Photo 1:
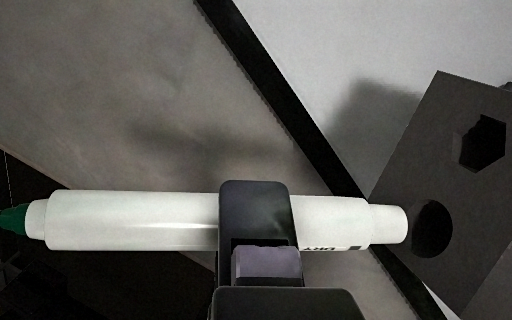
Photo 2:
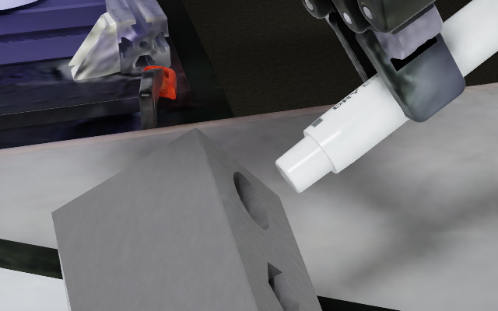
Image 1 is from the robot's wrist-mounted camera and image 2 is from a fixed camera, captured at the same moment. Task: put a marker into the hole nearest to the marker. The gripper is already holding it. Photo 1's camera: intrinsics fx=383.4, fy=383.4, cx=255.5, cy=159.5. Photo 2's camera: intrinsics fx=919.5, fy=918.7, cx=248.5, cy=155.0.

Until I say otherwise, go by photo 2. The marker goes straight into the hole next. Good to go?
Not yet. Tilt the marker's tail end 8° down in the image and 19° closer to the camera, pivoting on its leading end. Then slide it straight in.
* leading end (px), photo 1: (399, 224)
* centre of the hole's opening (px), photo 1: (425, 228)
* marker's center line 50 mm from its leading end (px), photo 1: (260, 222)
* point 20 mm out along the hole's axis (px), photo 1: (386, 219)
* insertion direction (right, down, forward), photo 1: [0.87, 0.24, 0.43]
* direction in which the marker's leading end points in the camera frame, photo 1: [0.99, 0.04, 0.16]
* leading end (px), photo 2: (286, 178)
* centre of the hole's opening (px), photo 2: (251, 200)
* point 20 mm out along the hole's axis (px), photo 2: (303, 171)
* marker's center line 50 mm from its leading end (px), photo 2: (404, 86)
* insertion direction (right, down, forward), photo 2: [-0.84, 0.48, 0.25]
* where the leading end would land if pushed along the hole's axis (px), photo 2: (250, 198)
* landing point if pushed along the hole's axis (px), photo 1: (425, 230)
